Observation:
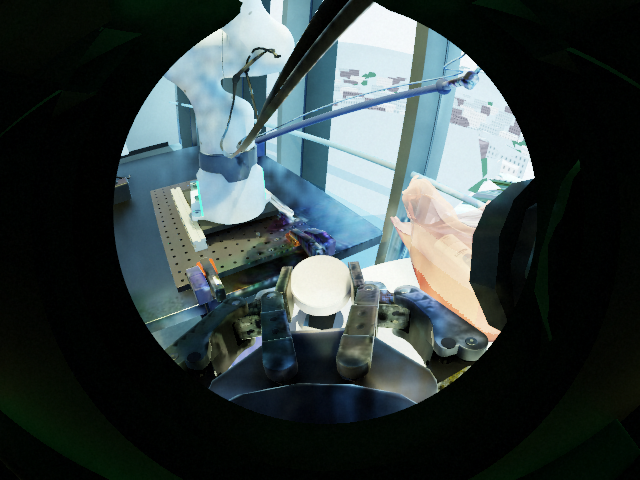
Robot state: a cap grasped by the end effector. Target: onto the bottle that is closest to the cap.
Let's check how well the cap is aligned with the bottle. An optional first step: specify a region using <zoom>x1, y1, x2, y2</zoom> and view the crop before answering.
<zoom>290, 260, 400, 370</zoom>
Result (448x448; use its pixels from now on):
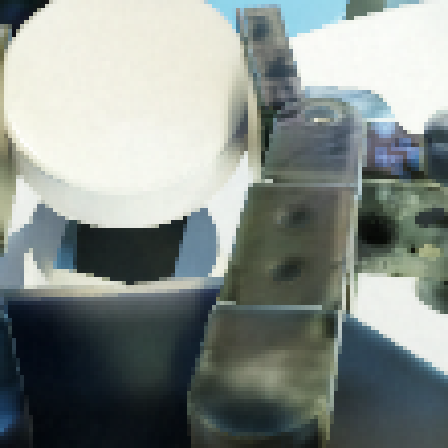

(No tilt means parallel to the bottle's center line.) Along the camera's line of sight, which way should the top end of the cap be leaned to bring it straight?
Away from the camera

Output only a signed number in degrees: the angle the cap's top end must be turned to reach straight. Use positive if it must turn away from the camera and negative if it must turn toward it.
15

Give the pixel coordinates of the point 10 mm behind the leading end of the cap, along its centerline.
(124, 86)

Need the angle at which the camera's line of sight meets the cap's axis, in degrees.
32°

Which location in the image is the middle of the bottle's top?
(123, 236)

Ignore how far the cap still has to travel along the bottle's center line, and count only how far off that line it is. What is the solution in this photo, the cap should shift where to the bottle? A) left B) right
B

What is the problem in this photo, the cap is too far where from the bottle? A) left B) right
A

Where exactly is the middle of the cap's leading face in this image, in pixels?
(128, 120)

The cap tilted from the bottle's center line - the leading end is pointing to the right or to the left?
right

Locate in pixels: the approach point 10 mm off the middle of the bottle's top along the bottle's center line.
(128, 200)

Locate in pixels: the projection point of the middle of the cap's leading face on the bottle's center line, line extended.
(138, 120)

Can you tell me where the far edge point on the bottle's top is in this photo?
(132, 167)

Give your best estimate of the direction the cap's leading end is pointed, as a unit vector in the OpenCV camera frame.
[0.06, 0.66, 0.75]

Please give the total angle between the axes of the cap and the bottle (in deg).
16°
